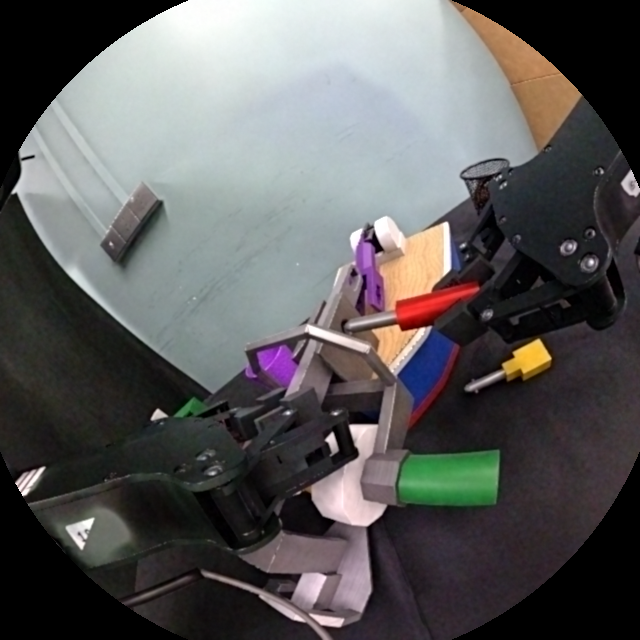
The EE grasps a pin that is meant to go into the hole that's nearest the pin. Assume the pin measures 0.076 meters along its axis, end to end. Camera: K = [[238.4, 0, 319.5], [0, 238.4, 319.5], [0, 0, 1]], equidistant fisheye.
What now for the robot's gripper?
Swing the pin's back end 3° up in the image and 4° towards the camera, pivoting on its leading end. Move the pin 6.7 mm away from the camera. Then slide it straight in.
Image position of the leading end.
(346, 327)
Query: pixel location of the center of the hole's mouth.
(346, 327)
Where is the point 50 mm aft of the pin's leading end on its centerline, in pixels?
(431, 309)
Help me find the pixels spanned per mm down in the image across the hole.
1.6
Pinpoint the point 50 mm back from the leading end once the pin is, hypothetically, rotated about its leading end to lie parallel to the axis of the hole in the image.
(428, 304)
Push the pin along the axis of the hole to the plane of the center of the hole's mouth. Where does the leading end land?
(340, 329)
